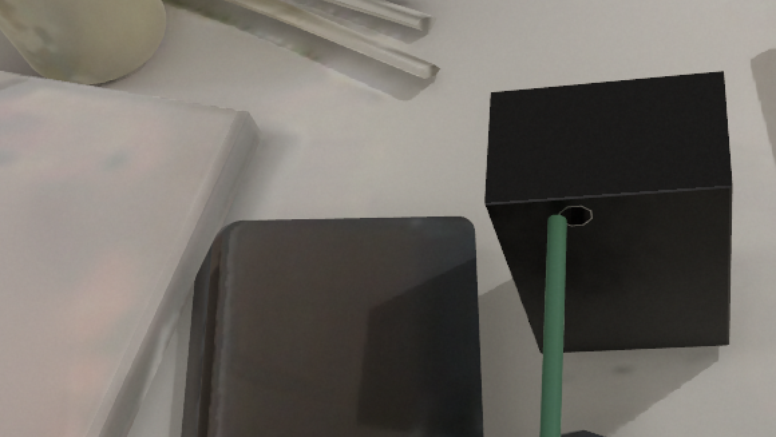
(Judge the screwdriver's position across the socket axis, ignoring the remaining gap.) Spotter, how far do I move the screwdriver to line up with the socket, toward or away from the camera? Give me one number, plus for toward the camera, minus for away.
-1.9 mm
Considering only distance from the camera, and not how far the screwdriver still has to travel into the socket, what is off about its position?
It is too close to the camera
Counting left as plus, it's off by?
4.4 mm
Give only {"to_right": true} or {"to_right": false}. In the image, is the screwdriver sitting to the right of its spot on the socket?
{"to_right": false}
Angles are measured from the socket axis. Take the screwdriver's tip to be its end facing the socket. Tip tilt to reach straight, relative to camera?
3° toward the camera.
